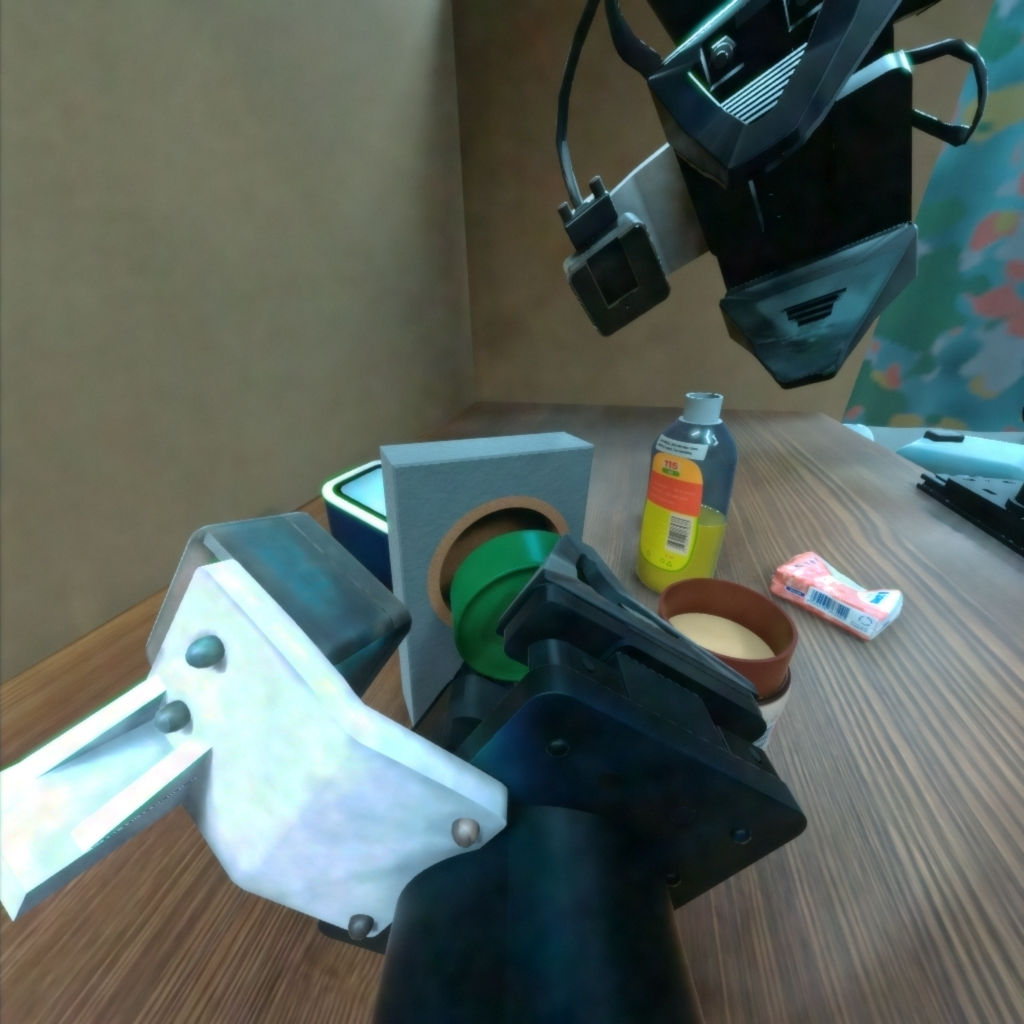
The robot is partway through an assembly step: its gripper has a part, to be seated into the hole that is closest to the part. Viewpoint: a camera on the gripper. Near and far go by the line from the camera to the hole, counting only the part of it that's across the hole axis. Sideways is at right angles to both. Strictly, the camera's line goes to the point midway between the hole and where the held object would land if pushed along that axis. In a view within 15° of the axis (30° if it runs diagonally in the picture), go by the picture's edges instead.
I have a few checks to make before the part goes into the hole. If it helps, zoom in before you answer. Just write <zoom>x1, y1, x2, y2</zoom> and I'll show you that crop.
<zoom>400, 470, 620, 690</zoom>
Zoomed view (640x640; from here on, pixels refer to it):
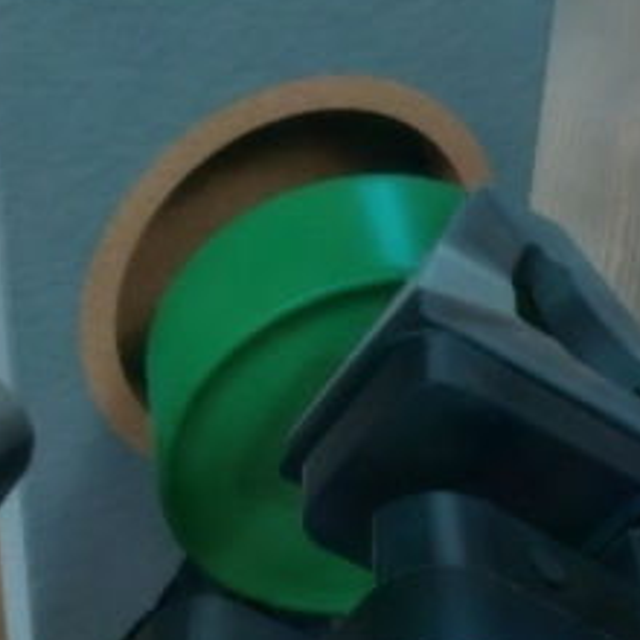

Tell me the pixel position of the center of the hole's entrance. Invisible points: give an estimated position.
(305, 288)

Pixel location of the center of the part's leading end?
(356, 351)

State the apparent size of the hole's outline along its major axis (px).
395 px

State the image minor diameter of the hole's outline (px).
298 px

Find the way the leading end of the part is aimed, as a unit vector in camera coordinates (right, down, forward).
[-0.17, -0.48, 0.86]

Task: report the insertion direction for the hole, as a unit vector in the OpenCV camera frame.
[-0.44, -0.39, 0.81]

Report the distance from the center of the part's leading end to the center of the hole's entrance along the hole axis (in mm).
19.7 mm

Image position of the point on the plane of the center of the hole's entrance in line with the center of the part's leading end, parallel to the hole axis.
(304, 289)

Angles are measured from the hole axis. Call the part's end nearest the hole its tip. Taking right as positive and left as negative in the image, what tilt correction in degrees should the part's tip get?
-15°
